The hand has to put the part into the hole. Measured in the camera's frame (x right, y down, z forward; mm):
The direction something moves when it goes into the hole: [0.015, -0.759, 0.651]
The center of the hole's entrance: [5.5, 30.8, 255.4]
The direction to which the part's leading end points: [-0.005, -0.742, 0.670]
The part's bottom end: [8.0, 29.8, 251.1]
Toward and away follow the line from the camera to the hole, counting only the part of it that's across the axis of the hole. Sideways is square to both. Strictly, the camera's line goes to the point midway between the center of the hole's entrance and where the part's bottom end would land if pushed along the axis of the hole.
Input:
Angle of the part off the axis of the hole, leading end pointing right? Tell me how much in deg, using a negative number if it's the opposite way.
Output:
-1
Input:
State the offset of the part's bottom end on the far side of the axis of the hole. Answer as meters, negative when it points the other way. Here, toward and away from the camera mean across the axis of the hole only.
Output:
-0.0038
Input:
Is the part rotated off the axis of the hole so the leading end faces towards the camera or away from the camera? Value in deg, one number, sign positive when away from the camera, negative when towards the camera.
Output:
1
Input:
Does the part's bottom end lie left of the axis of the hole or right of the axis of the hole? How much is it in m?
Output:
Right, 0.0026 m
